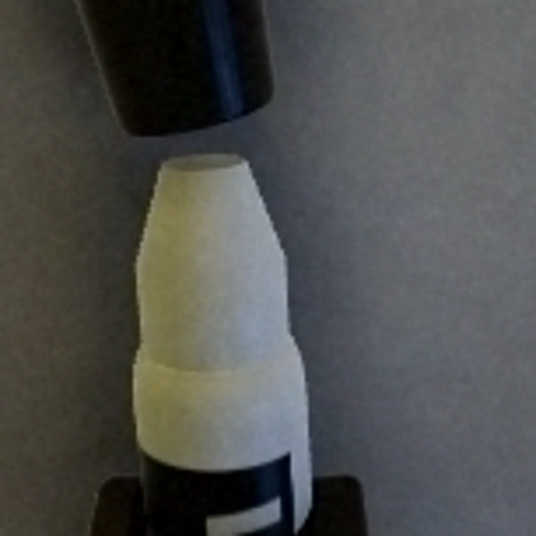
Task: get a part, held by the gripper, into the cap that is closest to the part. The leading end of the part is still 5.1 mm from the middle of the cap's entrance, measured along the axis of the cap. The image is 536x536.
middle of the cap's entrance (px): (197,107)
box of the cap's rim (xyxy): [122, 85, 272, 132]
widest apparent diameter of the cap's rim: 154 px
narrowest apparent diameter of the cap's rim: 34 px
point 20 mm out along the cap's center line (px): (243,295)
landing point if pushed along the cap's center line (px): (191,111)
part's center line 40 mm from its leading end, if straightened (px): (289,492)
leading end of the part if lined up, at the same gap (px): (209,158)
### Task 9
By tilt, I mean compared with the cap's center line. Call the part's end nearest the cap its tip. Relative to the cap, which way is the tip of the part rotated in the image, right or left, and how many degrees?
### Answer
Right, 10 degrees
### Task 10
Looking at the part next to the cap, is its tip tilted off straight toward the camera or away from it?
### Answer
Its tip is tilted off away from the camera.
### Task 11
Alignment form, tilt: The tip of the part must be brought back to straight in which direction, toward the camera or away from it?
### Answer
The tip must be brought back 5° toward the camera.
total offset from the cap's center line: 1 mm
